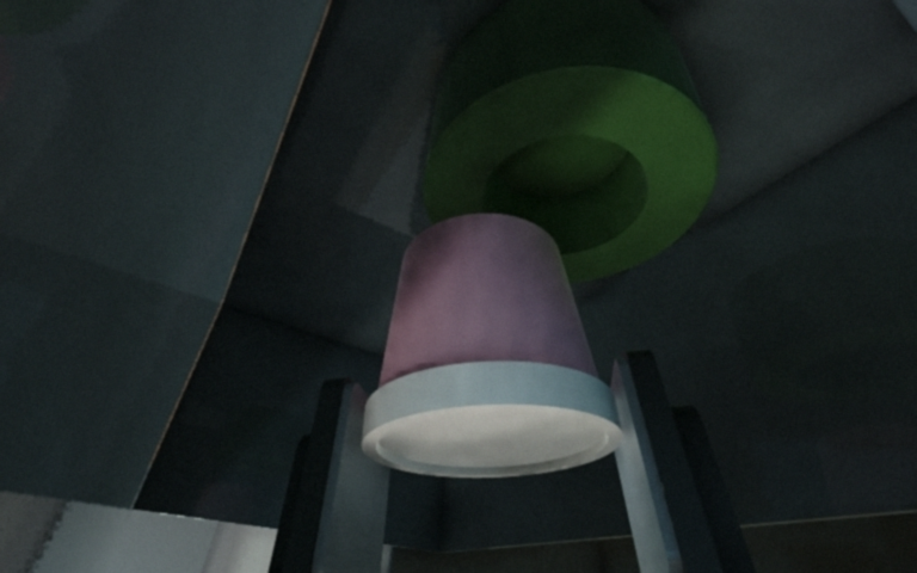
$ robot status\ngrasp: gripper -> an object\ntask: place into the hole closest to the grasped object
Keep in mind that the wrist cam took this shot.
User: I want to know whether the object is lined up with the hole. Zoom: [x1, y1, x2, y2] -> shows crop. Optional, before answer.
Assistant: [230, 0, 790, 560]
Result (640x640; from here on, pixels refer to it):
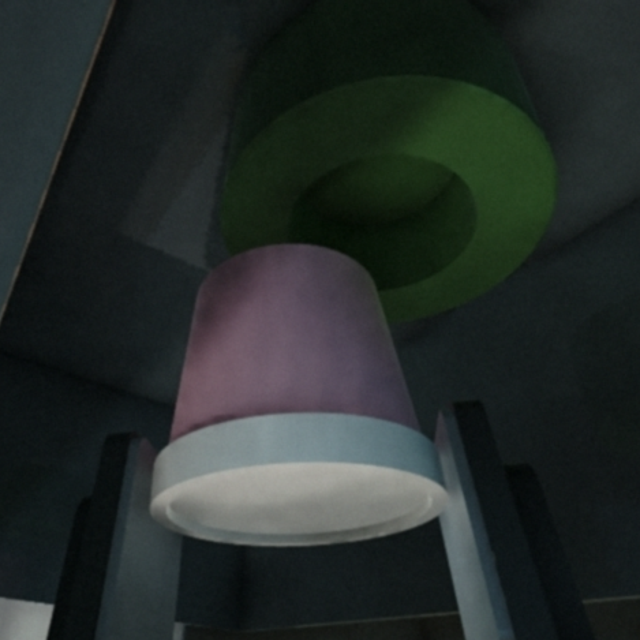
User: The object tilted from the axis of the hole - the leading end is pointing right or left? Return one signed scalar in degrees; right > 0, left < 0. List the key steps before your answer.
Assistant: Leading end at (286, 306)
50 mm back along its center line: (297, 513)
If it were straight, that would be at (275, 512)
The difference has a component of 21.3 px right
At about 5.2 px/mm, that's 21.3 / 5.2 = 4.1 mm
Its back end leans asin(4.1 / 50) = 5° that way, so its leading end points left
=> -5
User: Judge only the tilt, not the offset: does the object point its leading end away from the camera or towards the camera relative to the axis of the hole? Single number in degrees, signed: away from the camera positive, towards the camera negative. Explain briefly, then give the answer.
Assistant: If it were straight, the object would be seen about 52° from end-on
It's seen about 53° from end-on
Its back end leans 53 - 52 = 1° away from the camera, so its leading end points towards the camera
=> -1
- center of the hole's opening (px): (379, 232)
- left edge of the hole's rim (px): (287, 236)
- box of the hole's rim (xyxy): [287, 154, 476, 290]
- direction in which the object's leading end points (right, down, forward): [-0.02, -0.82, 0.57]
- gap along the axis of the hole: 26.9 mm
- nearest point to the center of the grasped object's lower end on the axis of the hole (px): (386, 310)
